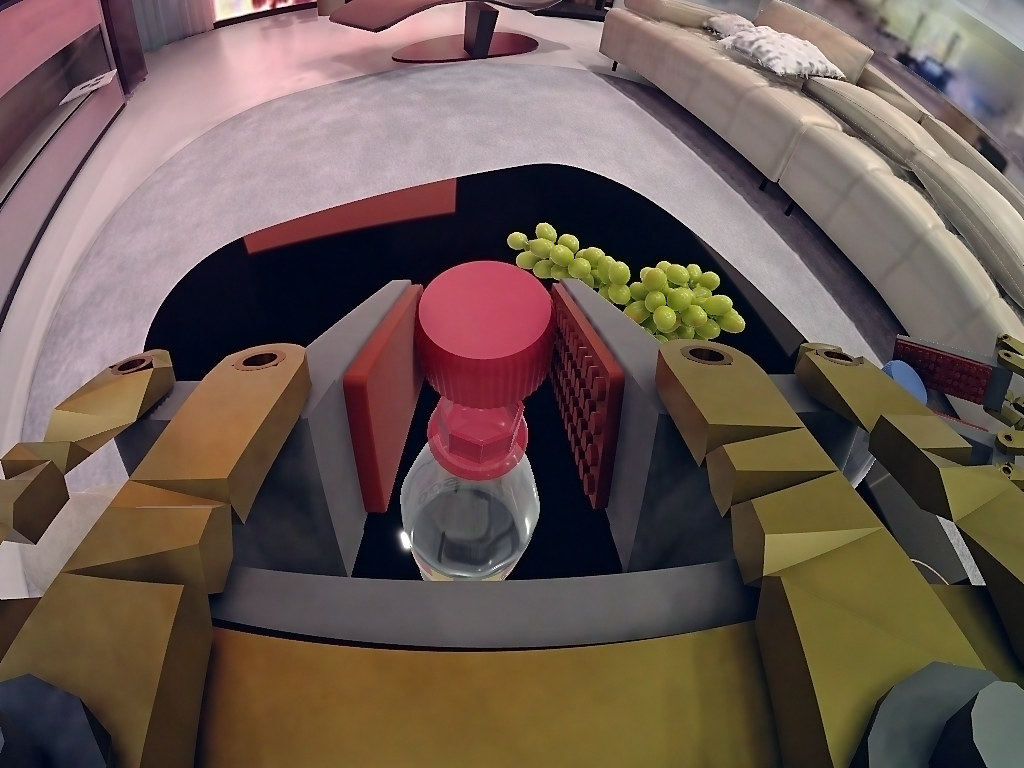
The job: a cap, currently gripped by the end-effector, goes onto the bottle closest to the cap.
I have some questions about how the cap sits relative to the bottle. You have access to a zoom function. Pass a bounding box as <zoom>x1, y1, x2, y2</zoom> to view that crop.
<zoom>340, 270, 570, 500</zoom>
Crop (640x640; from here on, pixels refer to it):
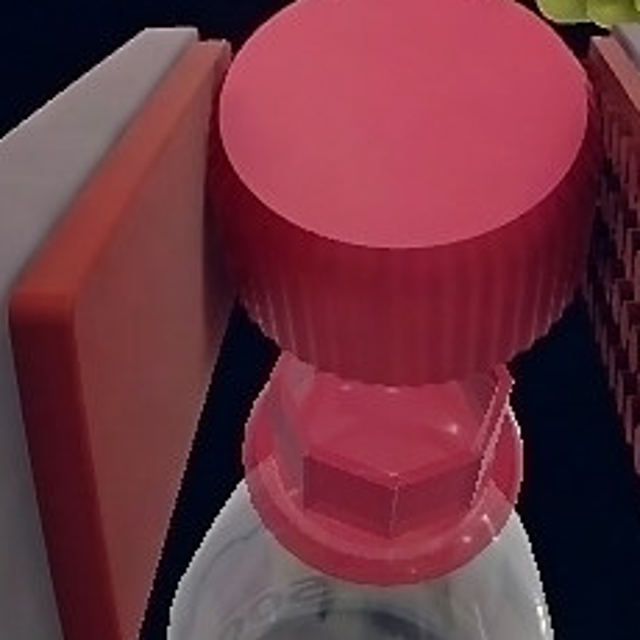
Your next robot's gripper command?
Swing the cap's top 4.9° right, pivoting on its bottom. Shift the cap 2.8 mm away from the camera. Then slide it straight on.
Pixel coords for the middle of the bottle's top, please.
(392, 379)
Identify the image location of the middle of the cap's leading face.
(406, 228)
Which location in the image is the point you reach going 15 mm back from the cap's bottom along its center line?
(403, 107)
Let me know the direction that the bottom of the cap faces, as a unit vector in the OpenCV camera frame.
[-0.03, 0.54, 0.84]
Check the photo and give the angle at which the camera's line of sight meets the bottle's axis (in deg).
30.9°
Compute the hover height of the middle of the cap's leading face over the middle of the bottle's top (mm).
29.0 mm
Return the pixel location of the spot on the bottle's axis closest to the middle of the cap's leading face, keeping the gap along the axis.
(413, 202)
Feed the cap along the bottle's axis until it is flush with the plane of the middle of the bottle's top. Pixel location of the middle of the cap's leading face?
(386, 402)
